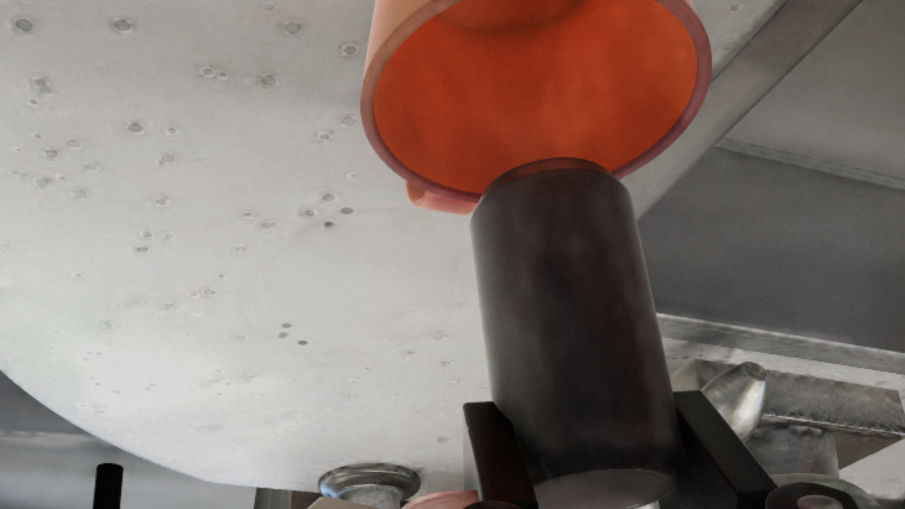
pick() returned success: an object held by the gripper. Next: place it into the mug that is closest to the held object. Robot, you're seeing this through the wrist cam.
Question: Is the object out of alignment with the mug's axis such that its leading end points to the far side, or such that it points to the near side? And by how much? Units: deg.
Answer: near side, 2 deg

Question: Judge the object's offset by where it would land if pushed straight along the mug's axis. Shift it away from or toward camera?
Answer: Toward

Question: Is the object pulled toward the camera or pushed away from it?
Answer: pushed
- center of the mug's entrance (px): (533, 105)
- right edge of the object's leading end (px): (618, 185)
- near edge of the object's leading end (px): (541, 156)
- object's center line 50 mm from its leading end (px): (591, 465)
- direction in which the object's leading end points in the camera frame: [-0.06, -0.90, 0.44]
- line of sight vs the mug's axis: 50 deg
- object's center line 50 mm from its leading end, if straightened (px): (581, 463)
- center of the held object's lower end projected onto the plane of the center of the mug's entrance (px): (542, 166)
